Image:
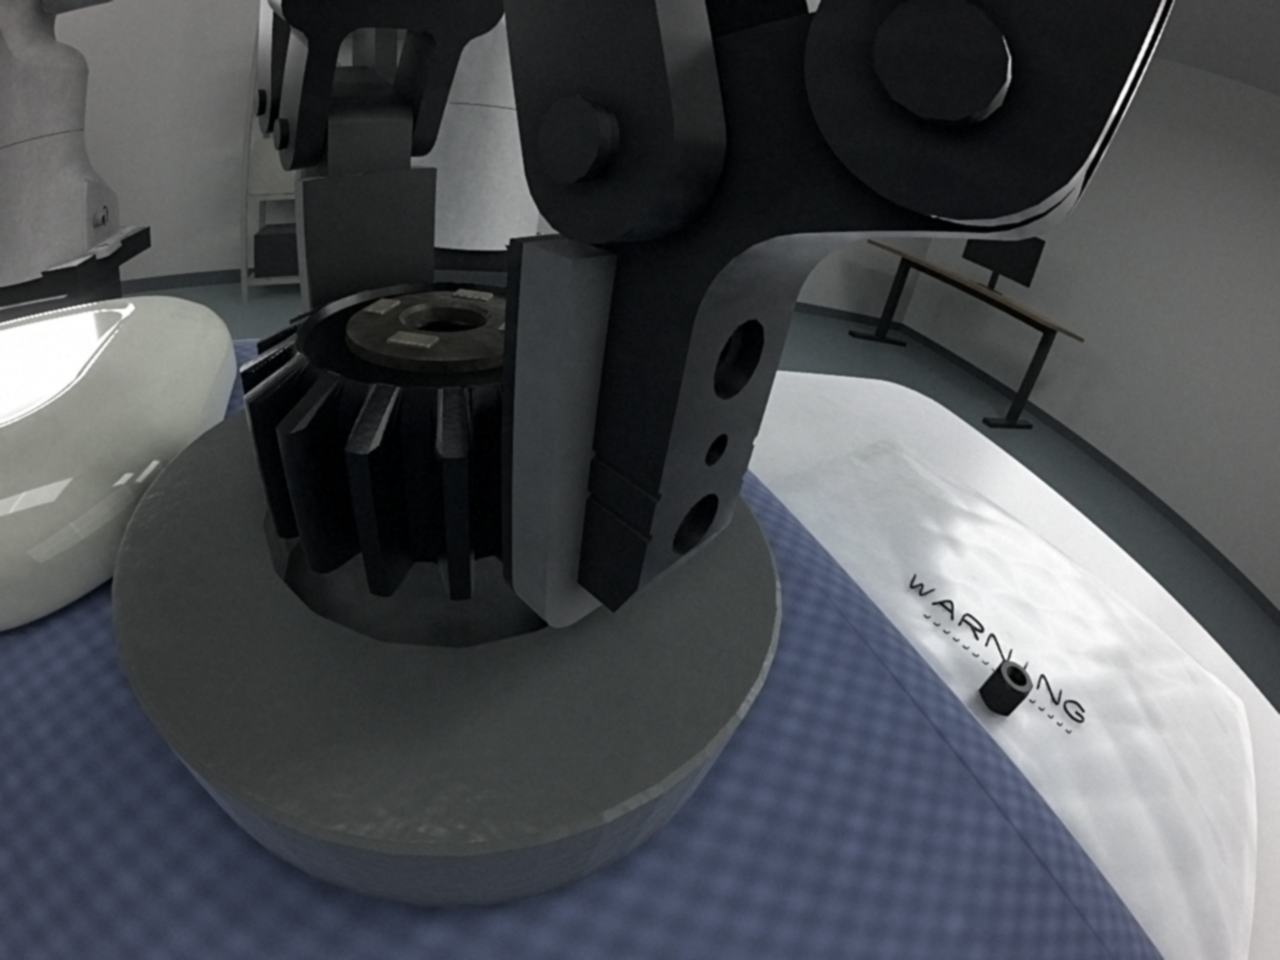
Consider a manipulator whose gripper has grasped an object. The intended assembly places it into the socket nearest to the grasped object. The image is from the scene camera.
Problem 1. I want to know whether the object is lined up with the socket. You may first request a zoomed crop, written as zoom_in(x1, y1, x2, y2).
zoom_in(220, 220, 800, 800)
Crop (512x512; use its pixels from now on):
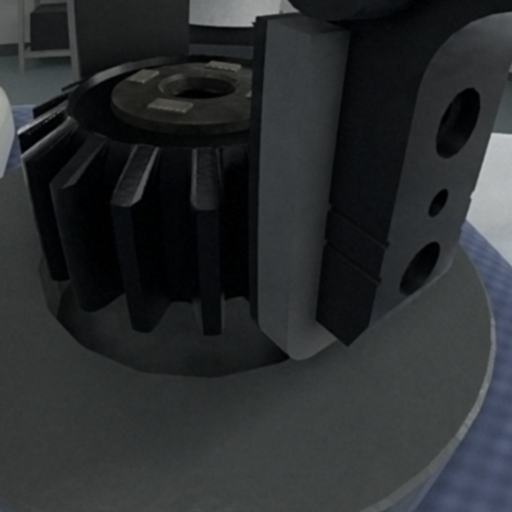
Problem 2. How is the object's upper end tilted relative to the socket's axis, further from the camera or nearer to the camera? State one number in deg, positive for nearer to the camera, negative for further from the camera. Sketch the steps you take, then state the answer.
Leading end at (198, 218)
20 mm back along its center line: (198, 101)
If it were straight, that would be at (204, 101)
The difference has a component of 0.8 px nearer to the camera
At about 2.39 px/mm, that's 0.8 / 2.39 = 0.3 mm
Its upper end leans asin(0.3 / 20) = 1° that way, so its leading end points further from the camera
Answer: 1
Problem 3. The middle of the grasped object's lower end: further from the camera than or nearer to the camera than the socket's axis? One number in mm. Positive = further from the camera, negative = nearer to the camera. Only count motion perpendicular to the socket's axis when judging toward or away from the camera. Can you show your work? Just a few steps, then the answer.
Leading end at (198, 218), socket at (198, 247)
Gap along the axis ≈ 5.3 mm
Pushed straight in, it lands at (198, 245)
Its miss has a component of 2.6 px further from the camera
Scale that way ≈ 3.57 px/mm
Offset = 2.6 / 3.57 = 0.7 mm
Answer: 0.7
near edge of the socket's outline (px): (201, 377)
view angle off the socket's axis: 53°
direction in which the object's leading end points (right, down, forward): [-0.17, 0.81, 0.55]
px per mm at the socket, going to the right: 5.9
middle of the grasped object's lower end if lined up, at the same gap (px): (198, 221)
